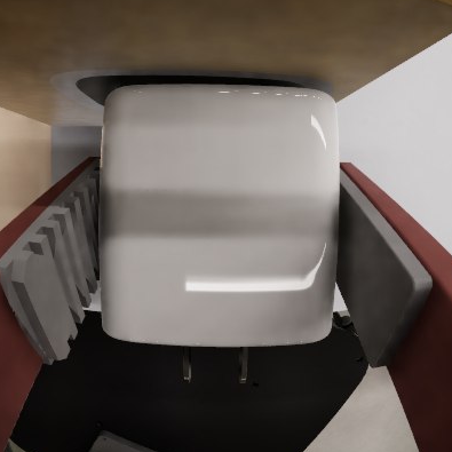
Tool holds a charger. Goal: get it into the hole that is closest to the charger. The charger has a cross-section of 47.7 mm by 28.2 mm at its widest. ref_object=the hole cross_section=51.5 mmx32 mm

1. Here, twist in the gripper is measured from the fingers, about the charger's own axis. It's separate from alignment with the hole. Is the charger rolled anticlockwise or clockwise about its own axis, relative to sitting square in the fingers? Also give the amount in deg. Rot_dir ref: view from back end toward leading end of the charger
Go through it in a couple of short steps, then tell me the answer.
Across its leading end, its midline runs from [117, 102] to [322, 106]
Square in the fingers, that would run from [118, 102] to [322, 106]
So it's rolled about 1° clockwise
=> Clockwise, 1 degree
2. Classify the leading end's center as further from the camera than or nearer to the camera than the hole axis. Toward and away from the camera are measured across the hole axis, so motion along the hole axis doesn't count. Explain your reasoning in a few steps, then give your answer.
Leading end at [220, 102], hole at [191, 97]
Gap along the axis ≈ 2.4 mm
Pushed straight in, it lands at [220, 91]
Its miss has a component of 6.5 px nearer to the camera
Scale that way ≈ 1.15 px/mm
Offset = 6.5 / 1.15 = 5.7 mm
=> Nearer
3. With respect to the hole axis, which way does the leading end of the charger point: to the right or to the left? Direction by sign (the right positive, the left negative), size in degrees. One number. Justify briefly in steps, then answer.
Leading end at [220, 102]
50 mm back along its center line: [216, 327]
If it were straight, that would be at [213, 322]
The difference has a component of 2.9 px to the right
At about 4.42 px/mm, that's 2.9 / 4.42 = 0.7 mm
Its back end leans asin(0.7 / 50) = 1° that way, so its leading end points to the left
=> -1
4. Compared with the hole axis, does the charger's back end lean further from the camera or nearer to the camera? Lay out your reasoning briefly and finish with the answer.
If it were straight, the charger would be seen about 76° from end-on
It's seen about 73° from end-on
Its back end leans 76 - 73 = 3° nearer to the camera, so its leading end points further from the camera
=> Nearer
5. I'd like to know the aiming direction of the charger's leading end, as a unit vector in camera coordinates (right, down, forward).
[0.02, -1.00, 0.07]
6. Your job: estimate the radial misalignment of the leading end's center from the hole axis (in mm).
8.8 mm
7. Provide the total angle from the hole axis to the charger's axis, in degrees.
3 degrees
